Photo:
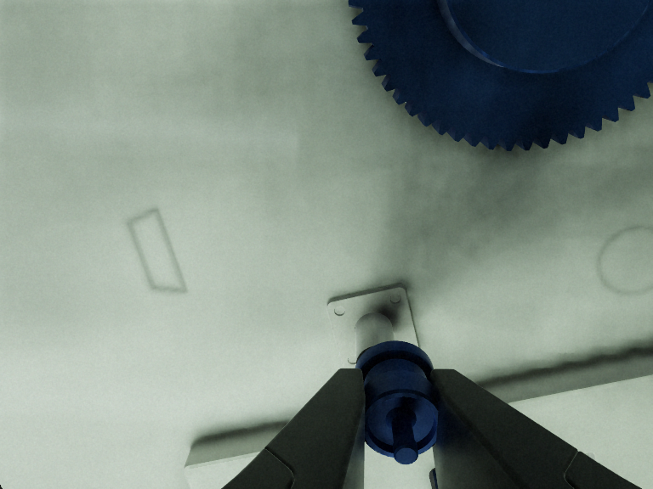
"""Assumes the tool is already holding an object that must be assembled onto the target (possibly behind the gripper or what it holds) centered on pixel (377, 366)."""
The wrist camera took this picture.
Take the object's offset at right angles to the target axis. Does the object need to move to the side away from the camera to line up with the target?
Yes
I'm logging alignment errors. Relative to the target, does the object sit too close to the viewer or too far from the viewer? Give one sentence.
It sits too close to the viewer.
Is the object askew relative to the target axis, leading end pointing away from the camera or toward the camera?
toward
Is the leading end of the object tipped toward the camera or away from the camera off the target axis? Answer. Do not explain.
toward
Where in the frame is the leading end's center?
(393, 374)
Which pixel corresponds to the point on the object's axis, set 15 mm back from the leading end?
(400, 424)
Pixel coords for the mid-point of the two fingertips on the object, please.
(388, 397)
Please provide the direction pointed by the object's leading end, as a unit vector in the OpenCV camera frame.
[0.02, -0.35, 0.94]
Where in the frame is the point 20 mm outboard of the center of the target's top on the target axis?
(383, 428)
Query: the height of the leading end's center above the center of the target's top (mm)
6.5 mm
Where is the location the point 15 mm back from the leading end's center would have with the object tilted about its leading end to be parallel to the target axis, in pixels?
(400, 422)
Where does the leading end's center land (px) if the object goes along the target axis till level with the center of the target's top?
(391, 356)
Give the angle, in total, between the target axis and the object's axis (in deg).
2°
